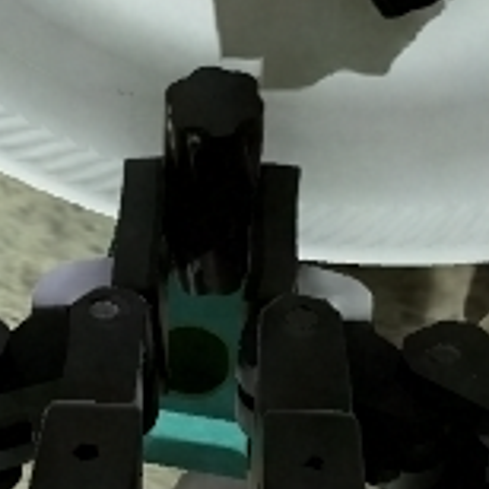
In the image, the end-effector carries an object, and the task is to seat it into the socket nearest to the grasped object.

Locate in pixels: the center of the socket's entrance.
[190, 359]

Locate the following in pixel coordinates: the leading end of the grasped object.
[209, 268]

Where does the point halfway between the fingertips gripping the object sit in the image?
[206, 208]

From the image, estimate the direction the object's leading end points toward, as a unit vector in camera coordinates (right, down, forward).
[0.06, 0.65, 0.75]

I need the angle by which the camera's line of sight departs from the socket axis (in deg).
31.8°

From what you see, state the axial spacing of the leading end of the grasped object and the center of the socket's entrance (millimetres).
37.9 mm

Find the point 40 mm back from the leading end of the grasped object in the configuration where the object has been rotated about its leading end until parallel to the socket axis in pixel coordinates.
[205, 115]

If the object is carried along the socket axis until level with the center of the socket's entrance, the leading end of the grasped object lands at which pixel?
[211, 375]

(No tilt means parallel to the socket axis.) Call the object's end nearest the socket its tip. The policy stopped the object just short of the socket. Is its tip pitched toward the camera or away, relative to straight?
Its tip is pitched toward the camera.

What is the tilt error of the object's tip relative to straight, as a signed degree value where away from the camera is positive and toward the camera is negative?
-3.7°

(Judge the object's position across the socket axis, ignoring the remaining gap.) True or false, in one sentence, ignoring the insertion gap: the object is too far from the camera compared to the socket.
False, it is not too far from the camera.

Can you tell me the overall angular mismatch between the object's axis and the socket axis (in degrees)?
3.7°
